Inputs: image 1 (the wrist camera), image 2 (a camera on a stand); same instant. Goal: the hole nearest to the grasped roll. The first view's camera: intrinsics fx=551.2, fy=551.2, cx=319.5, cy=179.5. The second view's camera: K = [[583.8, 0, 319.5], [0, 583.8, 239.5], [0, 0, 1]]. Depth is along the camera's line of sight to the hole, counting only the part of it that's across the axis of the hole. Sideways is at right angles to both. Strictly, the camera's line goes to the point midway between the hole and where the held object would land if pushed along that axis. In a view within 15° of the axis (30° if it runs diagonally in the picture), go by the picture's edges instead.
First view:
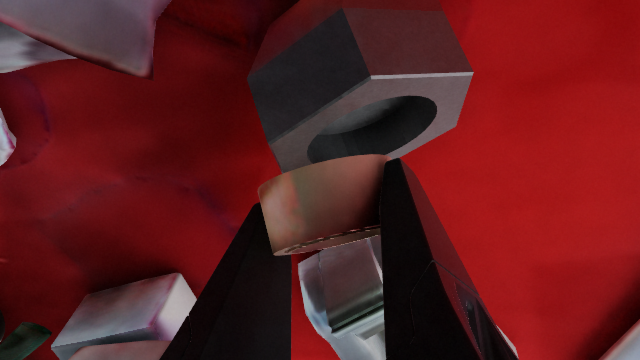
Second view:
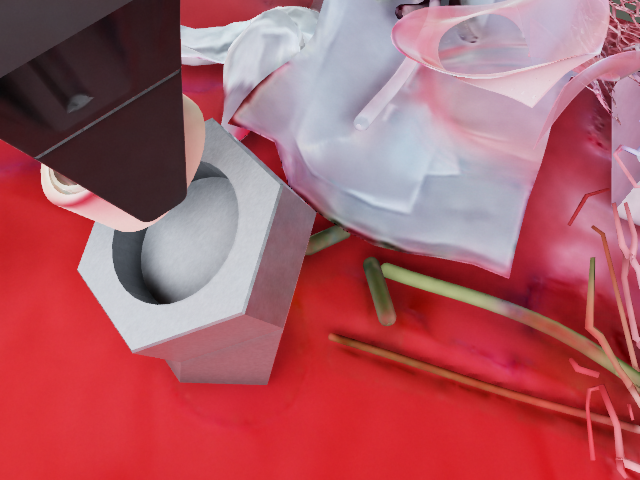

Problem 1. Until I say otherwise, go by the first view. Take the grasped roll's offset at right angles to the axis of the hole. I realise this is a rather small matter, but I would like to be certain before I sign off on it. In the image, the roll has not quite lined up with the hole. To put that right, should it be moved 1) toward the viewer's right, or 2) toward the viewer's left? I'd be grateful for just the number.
1

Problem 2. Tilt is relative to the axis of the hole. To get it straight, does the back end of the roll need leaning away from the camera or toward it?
Toward the camera

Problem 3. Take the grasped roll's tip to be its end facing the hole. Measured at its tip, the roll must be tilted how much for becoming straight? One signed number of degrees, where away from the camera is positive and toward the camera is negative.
+7.0°

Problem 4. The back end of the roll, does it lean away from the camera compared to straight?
Yes

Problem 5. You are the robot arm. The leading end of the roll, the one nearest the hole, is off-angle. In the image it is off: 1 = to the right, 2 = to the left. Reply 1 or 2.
1

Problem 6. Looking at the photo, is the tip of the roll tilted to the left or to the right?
To the right.

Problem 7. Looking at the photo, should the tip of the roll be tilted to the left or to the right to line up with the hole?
To the left.
